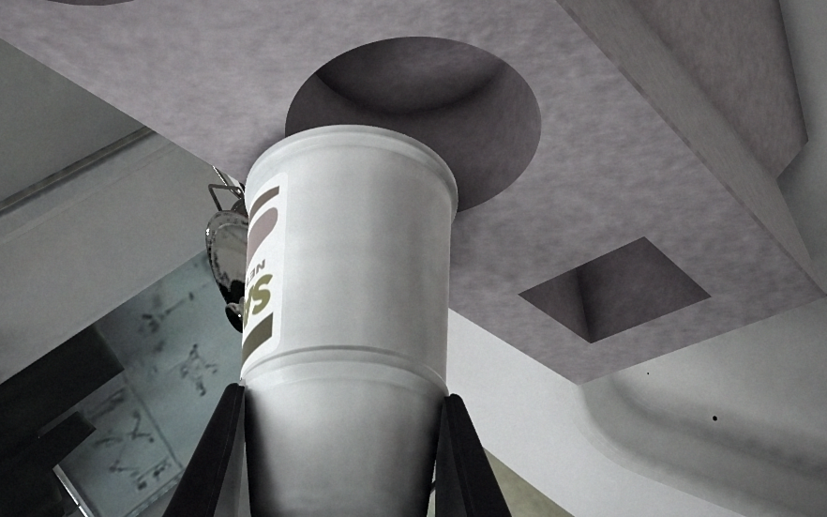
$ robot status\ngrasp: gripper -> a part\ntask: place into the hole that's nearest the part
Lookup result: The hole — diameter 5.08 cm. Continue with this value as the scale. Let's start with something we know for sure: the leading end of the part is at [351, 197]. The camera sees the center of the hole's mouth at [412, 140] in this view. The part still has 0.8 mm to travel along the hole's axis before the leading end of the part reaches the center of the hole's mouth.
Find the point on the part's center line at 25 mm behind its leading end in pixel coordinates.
[348, 296]
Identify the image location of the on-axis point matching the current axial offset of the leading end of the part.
[412, 143]
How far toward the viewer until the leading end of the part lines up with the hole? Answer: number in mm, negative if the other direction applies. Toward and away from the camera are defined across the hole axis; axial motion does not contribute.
16.8
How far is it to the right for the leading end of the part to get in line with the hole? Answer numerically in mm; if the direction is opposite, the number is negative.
12.7
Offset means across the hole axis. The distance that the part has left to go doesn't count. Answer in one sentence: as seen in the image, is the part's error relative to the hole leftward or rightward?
Its error is leftward.
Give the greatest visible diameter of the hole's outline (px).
256
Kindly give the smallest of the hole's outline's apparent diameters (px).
182
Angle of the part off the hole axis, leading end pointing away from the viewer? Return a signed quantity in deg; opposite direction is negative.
-1
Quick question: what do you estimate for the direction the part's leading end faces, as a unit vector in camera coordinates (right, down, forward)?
[0.00, -0.79, 0.61]
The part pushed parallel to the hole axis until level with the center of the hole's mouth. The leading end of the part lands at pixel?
[351, 194]
